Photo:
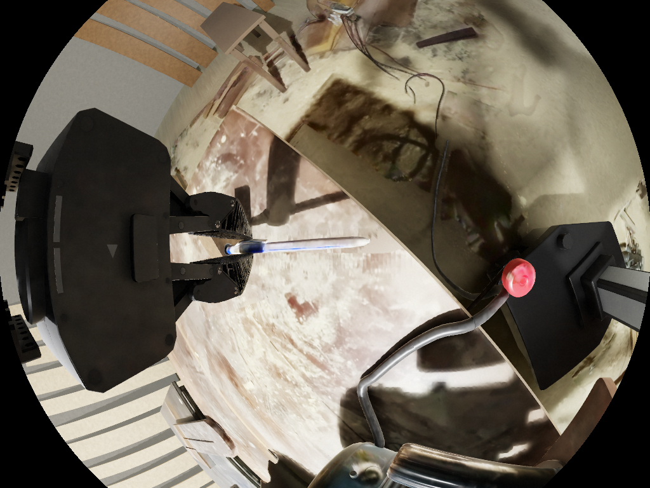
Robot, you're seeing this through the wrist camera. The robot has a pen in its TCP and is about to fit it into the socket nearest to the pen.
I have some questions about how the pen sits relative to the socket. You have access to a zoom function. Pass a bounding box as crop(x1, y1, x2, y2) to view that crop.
crop(190, 190, 290, 290)
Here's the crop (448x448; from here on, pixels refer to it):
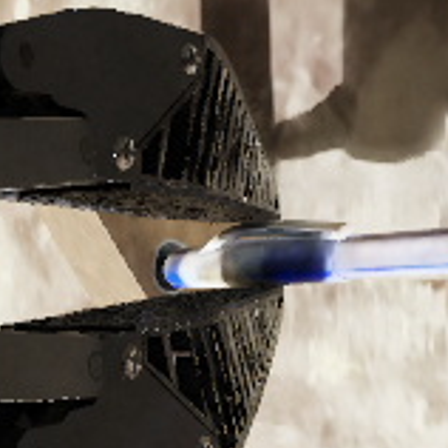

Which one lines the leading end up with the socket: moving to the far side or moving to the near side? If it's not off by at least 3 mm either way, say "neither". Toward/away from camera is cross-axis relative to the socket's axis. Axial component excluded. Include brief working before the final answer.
Leading end at [176, 267], socket at [173, 267]
Gap along the axis ≈ 2.4 mm
Pushed straight in, it lands at [169, 267]
Its miss has a component of 3.6 px to the near side
Scale that way ≈ 3.35 px/mm
Offset = 3.6 / 3.35 = 1.1 mm
Answer: neither

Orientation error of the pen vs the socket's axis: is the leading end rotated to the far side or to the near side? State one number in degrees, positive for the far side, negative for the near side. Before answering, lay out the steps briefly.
Leading end at [176, 267]
50 mm back along its center line: [315, 259]
If it were straight, that would be at [339, 260]
The difference has a component of 22.3 px to the near side
At about 3.51 px/mm, that's 22.3 / 3.51 = 6.4 mm
Its tail end leans asin(6.4 / 50) = 7° that way, so its leading end points to the far side
Answer: 7

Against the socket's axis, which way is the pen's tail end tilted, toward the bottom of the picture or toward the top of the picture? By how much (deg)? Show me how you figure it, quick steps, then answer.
Leading end at [176, 267]
50 mm back along its center line: [315, 259]
If it were straight, that would be at [339, 260]
The difference has a component of 1.9 px toward the top of the picture
At about 5.31 px/mm, that's 1.9 / 5.31 = 0.4 mm
Its tail end leans asin(0.4 / 50) = 0° that way
Answer: 0 deg

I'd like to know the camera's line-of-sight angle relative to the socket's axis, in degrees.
39 deg

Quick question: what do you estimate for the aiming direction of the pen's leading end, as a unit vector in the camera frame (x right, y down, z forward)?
[-0.83, 0.05, 0.56]

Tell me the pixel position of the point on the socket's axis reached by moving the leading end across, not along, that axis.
[180, 267]

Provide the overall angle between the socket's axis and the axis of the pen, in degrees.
7 deg
